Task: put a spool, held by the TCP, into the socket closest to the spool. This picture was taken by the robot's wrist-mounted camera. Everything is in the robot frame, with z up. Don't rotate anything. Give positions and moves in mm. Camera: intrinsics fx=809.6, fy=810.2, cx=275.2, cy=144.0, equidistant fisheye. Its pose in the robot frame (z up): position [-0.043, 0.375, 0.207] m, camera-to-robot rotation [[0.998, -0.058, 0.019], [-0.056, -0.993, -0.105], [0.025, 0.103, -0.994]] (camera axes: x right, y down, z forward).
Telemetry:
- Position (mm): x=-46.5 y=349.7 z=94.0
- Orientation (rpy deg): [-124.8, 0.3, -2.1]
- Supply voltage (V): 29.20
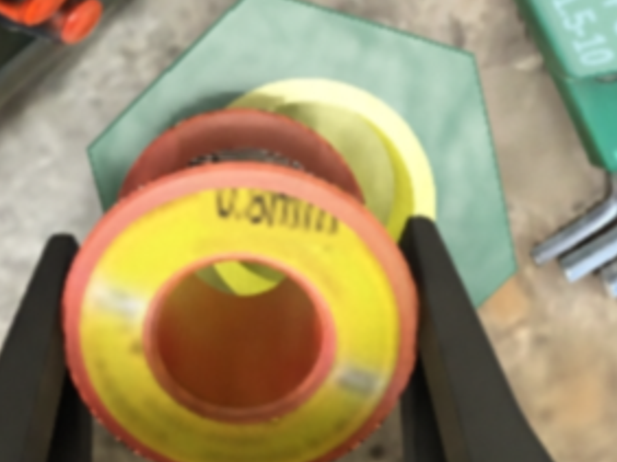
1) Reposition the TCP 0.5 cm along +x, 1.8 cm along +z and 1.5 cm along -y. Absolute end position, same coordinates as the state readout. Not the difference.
x=-41.5 y=334.7 z=112.0
